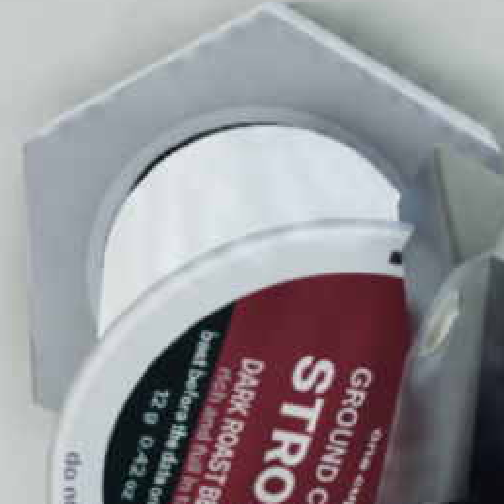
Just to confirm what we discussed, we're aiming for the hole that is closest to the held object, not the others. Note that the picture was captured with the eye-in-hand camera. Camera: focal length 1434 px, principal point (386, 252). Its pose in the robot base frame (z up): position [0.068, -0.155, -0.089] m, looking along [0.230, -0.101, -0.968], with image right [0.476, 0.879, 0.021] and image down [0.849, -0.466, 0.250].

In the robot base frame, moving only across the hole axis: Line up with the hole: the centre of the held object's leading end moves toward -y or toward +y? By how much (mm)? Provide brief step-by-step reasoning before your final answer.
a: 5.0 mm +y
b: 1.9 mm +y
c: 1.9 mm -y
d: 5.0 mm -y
Move to the right ≈ 0.8 mm, along [0.68, 0.74, 0.00]
Move away from the viewer ≈ 3.6 mm, along [0.74, -0.68, 0.00]
y: 0.8 × 0.74 + 3.6 × -0.68 = -1.9 mm
So: c
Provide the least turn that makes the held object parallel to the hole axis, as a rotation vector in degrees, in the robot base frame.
[6, -15, 0]
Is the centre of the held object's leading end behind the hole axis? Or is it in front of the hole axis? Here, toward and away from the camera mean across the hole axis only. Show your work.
Leading end at (259, 266), hole at (262, 281)
Gap along the axis ≈ 6.6 mm
Pushed straight in, it lands at (263, 252)
Its miss has a component of 28.7 px toward the viewer
Scale that way ≈ 7.89 px/mm
Offset = 28.7 / 7.89 = 3.6 mm
So: in front
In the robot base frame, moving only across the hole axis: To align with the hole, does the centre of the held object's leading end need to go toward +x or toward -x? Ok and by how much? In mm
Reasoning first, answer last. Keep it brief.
Move to the right ≈ 0.8 mm, along [0.68, 0.74, 0.00]
Move away from the viewer ≈ 3.6 mm, along [0.74, -0.68, 0.00]
x: 0.8 × 0.68 + 3.6 × 0.74 = 3.2 mm
So: 3.2 mm +x
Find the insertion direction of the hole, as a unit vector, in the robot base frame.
[0.00, 0.00, -1.00]
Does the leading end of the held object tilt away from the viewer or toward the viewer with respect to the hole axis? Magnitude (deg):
7° toward
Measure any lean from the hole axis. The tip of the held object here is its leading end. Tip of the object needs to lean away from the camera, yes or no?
Yes
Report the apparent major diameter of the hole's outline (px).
322
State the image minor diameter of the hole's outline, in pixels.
307
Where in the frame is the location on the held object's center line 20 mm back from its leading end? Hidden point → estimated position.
(288, 347)
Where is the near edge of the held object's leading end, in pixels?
(298, 123)
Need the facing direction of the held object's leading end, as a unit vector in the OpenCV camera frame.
[-0.23, -0.42, 0.88]
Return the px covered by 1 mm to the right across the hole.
8.2
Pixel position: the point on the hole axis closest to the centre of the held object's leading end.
(259, 297)
